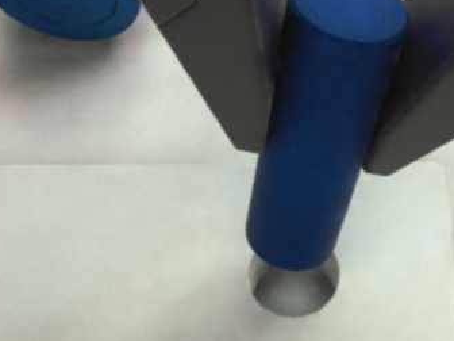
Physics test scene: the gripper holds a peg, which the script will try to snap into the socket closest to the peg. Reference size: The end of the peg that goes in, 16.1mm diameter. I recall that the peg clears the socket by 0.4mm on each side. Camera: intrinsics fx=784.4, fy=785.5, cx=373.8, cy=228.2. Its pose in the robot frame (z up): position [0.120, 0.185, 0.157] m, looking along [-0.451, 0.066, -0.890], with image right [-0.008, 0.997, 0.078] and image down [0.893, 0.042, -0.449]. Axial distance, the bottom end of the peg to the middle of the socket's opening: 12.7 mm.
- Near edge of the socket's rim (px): (295, 317)
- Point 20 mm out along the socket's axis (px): (292, 225)
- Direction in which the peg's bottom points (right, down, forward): [-0.23, 0.61, 0.76]
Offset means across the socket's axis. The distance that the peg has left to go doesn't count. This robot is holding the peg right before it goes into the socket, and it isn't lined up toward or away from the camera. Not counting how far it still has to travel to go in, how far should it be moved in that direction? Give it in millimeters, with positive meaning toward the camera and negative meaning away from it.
+2 mm
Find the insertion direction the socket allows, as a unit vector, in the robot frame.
[0.00, 0.00, -1.00]
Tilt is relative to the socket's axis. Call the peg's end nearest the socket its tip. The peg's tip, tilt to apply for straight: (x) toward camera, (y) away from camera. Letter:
y
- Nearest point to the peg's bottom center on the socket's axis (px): (292, 244)
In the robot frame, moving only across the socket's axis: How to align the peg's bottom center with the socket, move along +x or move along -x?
+x
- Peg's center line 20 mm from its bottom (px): (310, 158)
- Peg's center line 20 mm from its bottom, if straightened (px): (288, 177)
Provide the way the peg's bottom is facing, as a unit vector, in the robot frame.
[0.20, -0.16, -0.97]
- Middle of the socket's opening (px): (293, 273)
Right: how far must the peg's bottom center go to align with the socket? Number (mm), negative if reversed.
0
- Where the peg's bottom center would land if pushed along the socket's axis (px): (291, 265)
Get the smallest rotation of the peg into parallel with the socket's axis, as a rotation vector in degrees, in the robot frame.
[9, 12, 0]
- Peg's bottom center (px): (290, 235)
